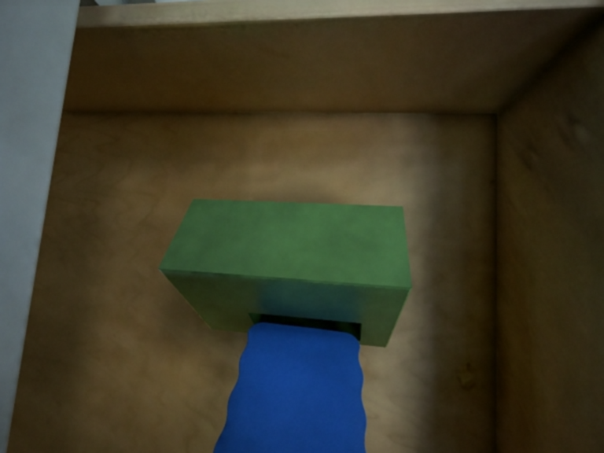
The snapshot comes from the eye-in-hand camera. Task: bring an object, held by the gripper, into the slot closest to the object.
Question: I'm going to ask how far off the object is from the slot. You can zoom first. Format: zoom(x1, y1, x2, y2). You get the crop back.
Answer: zoom(230, 243, 440, 453)
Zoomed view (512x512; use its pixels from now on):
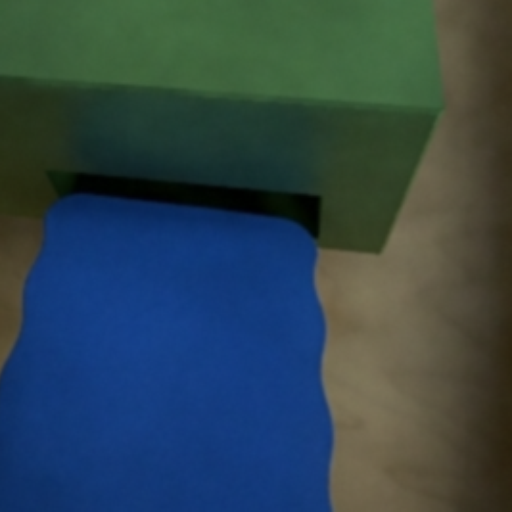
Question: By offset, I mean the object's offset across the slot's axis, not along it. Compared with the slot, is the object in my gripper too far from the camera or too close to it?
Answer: It's too far from the camera.
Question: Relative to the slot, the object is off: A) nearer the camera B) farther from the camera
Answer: B
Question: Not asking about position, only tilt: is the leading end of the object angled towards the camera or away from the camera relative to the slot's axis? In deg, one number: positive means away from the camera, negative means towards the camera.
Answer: 18
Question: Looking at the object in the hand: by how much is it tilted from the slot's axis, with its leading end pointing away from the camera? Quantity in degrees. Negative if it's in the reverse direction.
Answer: 18
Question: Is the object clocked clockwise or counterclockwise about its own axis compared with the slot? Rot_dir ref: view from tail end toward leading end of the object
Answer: clockwise
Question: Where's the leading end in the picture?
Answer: [181, 237]
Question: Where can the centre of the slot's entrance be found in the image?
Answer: [185, 205]
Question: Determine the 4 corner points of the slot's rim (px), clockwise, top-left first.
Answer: [43, 169], [327, 196], [318, 239], [67, 213]
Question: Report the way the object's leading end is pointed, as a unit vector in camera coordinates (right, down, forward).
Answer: [0.10, -0.55, 0.83]
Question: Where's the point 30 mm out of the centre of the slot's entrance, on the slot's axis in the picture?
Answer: [164, 373]
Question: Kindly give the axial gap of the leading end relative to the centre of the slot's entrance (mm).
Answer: 4.6 mm
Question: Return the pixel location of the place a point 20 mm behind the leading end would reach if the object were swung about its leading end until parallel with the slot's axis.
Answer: [168, 346]
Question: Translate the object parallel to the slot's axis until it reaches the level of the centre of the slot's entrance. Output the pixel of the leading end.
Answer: [184, 214]
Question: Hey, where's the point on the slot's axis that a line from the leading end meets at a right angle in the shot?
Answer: [182, 228]
